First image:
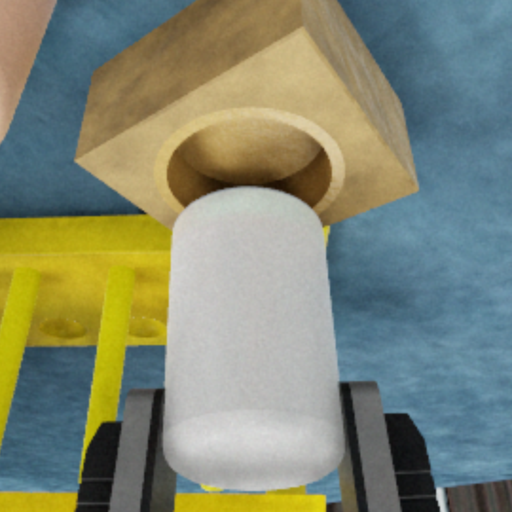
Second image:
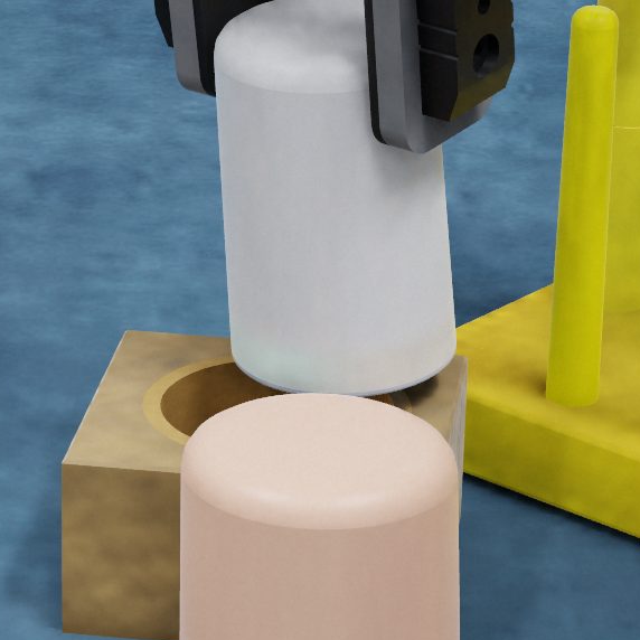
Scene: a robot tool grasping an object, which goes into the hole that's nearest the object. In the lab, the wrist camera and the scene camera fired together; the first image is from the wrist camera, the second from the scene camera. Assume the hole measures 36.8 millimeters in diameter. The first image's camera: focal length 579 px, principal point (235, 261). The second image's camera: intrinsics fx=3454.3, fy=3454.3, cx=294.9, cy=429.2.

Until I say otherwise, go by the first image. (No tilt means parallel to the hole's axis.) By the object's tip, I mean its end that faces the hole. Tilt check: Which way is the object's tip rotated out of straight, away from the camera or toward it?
The tip is rotated 4.4° away from the camera.
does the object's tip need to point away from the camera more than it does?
no
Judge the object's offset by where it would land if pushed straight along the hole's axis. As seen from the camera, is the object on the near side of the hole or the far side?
far
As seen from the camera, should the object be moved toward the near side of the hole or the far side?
near
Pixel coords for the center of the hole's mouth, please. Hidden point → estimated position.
(249, 179)
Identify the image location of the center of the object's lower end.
(247, 238)
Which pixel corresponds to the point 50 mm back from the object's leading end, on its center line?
(249, 444)
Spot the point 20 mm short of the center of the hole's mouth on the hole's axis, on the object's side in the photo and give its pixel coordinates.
(249, 254)
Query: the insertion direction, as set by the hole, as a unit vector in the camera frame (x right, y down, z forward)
[0.01, -0.84, 0.54]
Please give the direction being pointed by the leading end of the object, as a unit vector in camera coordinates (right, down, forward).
[0.01, -0.80, 0.60]
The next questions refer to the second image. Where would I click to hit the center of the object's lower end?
(343, 348)
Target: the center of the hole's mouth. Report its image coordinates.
(277, 405)
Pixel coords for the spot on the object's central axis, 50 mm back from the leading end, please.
(335, 55)
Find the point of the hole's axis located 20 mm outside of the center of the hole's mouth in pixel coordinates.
(280, 287)
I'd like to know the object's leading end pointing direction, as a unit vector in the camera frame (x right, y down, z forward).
[0.03, 0.89, 0.46]
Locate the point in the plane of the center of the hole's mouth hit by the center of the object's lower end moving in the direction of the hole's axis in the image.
(342, 379)
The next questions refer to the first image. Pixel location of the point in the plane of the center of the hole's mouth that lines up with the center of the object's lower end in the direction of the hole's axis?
(247, 219)
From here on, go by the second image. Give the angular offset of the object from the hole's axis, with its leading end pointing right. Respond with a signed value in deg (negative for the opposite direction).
3.2
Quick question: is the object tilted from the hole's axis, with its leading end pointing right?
Yes
